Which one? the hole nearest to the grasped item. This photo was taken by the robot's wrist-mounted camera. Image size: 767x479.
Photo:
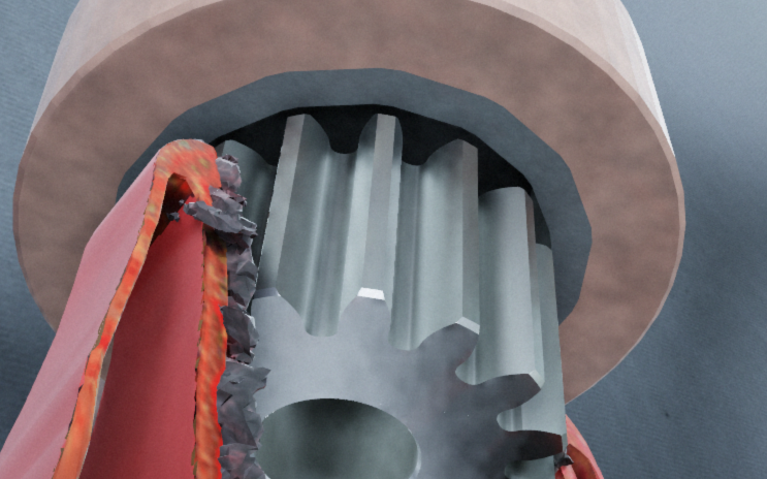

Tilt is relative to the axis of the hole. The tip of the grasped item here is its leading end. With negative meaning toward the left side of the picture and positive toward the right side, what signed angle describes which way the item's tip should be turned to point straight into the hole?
-4°
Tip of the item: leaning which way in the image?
Right
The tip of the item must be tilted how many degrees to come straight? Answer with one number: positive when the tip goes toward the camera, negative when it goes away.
+2°
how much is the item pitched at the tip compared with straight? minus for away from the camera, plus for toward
-2°
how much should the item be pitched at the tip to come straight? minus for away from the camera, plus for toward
+2°
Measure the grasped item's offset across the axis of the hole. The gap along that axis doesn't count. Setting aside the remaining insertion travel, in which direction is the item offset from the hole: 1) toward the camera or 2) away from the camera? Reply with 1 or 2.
1
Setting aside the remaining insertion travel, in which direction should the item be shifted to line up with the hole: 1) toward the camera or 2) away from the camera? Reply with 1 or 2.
2
